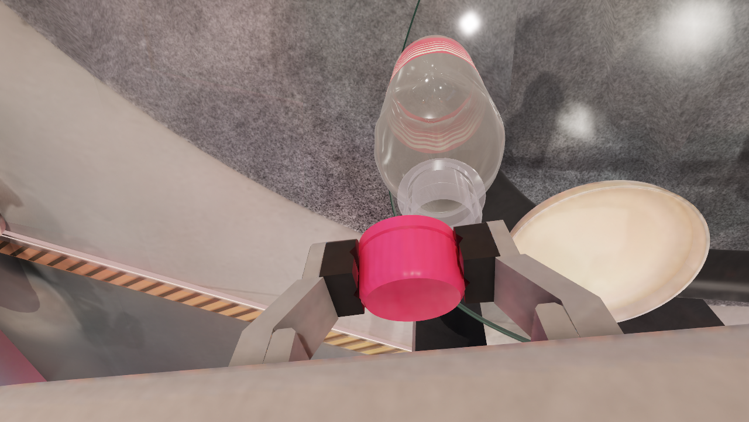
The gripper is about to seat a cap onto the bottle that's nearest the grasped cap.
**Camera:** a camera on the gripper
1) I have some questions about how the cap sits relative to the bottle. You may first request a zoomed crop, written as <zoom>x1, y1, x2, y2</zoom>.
<zoom>300, 110, 530, 340</zoom>
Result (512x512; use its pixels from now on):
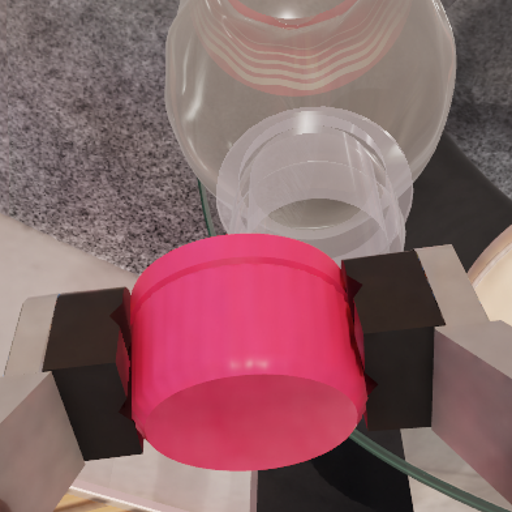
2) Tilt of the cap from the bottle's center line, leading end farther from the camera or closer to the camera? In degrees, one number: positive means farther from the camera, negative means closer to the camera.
-15
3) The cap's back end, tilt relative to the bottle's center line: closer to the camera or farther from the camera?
farther
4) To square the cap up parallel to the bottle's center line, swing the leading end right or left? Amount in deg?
7° right
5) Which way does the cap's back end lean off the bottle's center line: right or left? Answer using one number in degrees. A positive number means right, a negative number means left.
7
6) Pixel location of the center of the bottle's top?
(316, 258)
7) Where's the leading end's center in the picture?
(237, 302)
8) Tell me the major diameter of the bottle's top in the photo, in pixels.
171
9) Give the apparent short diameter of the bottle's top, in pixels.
135
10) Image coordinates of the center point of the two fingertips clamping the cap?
(237, 300)
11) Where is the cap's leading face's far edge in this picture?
(238, 358)
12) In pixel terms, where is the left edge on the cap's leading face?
(131, 311)
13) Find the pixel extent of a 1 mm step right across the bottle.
6.7
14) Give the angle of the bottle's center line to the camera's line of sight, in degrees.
37
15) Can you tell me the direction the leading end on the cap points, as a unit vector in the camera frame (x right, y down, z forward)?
[-0.02, -0.76, 0.65]
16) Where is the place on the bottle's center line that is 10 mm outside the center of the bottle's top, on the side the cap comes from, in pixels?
(319, 300)
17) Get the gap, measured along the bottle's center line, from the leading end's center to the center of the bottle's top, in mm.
10.0
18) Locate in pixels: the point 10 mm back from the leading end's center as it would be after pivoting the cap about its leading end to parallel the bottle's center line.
(234, 351)
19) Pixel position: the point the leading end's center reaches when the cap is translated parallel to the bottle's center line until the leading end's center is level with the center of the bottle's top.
(240, 260)
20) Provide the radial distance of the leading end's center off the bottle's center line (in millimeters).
11.5
